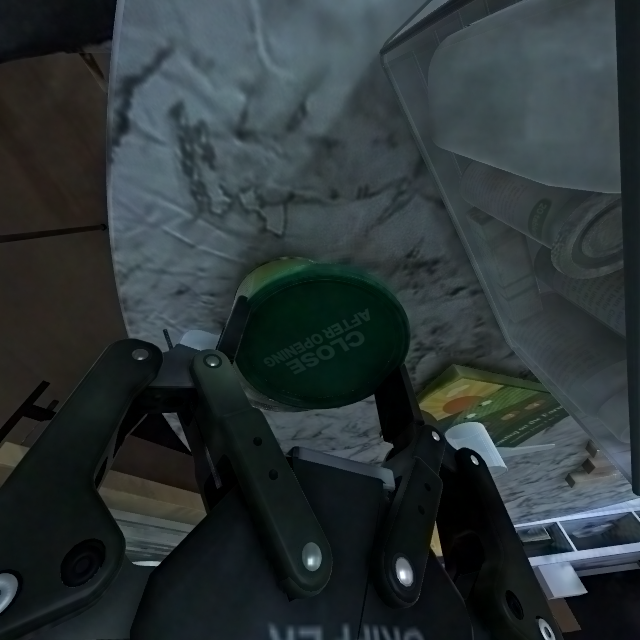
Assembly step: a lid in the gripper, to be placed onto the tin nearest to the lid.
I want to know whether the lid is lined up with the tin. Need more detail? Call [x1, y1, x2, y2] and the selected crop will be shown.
[160, 90, 540, 470]
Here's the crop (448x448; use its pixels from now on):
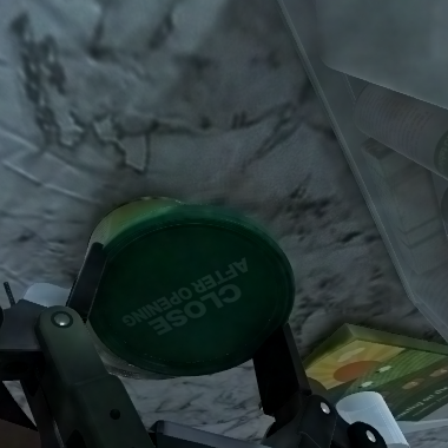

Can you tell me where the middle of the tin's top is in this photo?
(157, 330)

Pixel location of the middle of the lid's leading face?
(190, 298)

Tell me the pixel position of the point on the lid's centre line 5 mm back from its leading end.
(190, 306)

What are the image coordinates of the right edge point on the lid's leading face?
(291, 294)

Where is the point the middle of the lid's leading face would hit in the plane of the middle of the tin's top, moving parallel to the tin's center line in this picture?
(188, 289)

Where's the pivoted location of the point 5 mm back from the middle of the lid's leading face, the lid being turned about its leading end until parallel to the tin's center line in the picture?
(191, 306)

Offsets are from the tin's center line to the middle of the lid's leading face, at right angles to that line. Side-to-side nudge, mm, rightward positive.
-16.1 mm

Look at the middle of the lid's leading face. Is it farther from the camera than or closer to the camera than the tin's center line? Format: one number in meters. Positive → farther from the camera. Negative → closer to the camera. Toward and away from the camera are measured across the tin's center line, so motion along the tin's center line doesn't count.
-0.0252

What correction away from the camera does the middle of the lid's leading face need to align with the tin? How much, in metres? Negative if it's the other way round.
0.0252

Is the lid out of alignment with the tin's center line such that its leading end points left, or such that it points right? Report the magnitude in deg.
3 degrees right

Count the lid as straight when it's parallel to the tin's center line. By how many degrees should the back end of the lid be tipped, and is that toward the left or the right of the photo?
3°, toward the right.

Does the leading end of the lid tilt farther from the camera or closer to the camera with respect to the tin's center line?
farther
